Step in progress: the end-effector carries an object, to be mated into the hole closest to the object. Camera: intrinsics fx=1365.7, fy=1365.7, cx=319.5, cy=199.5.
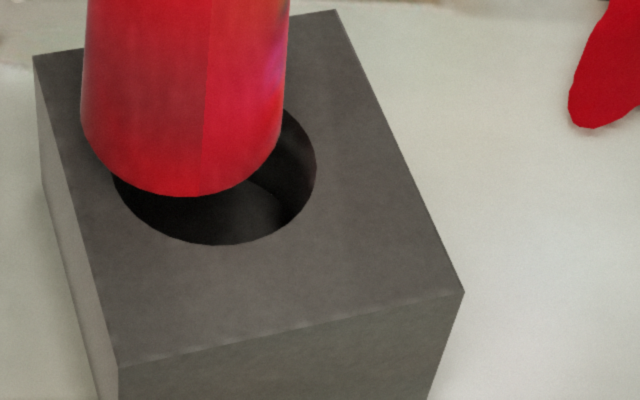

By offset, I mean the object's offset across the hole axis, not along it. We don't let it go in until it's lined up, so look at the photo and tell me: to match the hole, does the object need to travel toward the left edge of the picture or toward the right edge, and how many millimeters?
Toward the right edge, 8.4 mm
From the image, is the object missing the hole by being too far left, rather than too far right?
Yes
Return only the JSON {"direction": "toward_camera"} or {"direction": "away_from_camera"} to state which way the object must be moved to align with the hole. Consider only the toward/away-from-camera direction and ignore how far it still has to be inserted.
{"direction": "toward_camera"}
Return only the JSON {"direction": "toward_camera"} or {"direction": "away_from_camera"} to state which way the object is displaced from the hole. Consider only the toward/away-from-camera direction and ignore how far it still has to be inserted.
{"direction": "away_from_camera"}
